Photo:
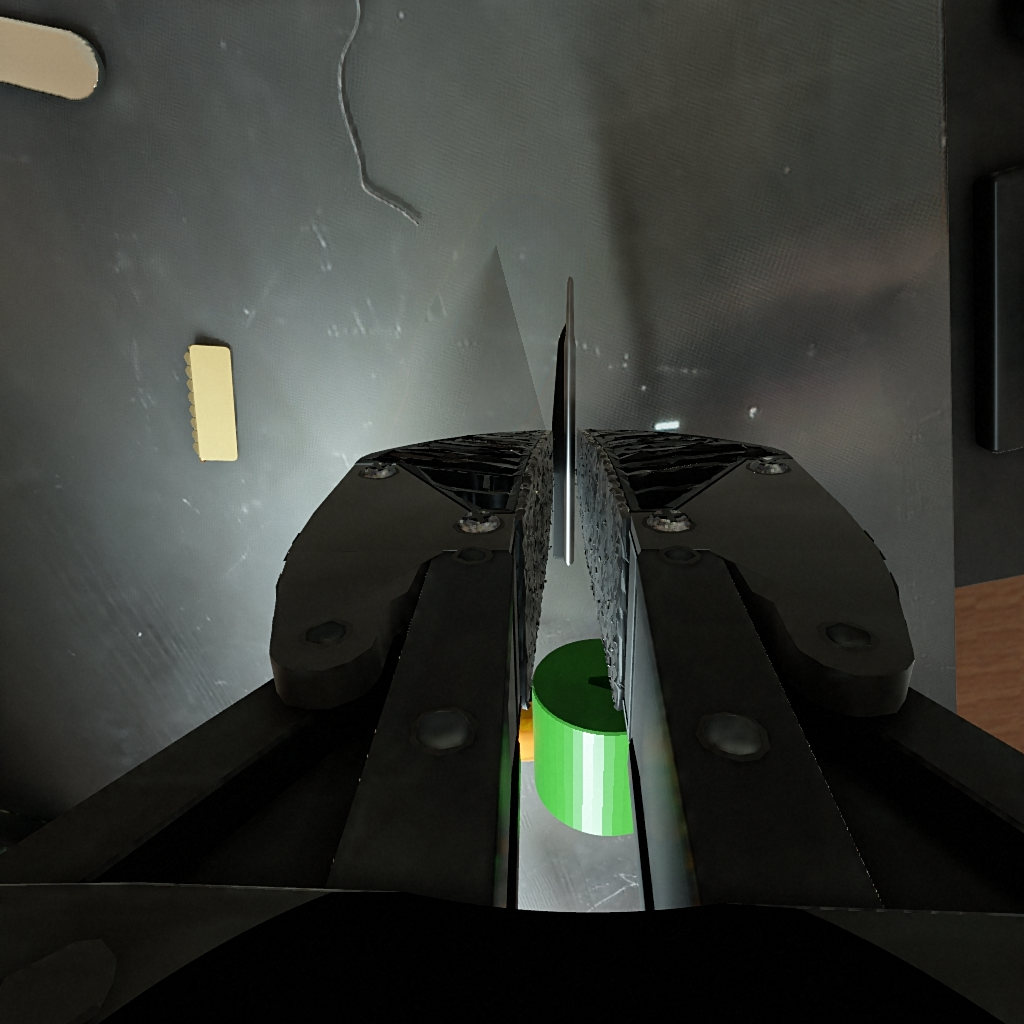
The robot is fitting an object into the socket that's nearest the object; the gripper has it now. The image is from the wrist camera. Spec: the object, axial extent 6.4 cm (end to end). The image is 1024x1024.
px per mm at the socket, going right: 4.2
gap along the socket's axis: 28.1 mm
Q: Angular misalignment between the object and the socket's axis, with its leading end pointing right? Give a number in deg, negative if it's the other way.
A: -0.5
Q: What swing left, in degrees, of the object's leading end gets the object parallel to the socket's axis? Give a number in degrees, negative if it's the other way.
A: -0.5
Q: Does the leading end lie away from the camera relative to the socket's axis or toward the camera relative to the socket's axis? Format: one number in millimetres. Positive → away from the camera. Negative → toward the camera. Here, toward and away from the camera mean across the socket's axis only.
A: 7.2
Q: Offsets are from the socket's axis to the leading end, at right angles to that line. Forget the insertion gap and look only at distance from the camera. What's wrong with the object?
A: Too far from the camera.
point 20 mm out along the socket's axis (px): (607, 610)
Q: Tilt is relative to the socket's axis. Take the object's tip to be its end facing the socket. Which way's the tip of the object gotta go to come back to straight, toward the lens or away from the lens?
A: Toward
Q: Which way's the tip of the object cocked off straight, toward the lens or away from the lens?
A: Away
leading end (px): (563, 563)
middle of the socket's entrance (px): (605, 680)
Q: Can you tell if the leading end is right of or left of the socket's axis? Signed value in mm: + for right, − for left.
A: -10.2
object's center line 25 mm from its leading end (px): (564, 464)
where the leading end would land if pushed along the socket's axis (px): (564, 660)
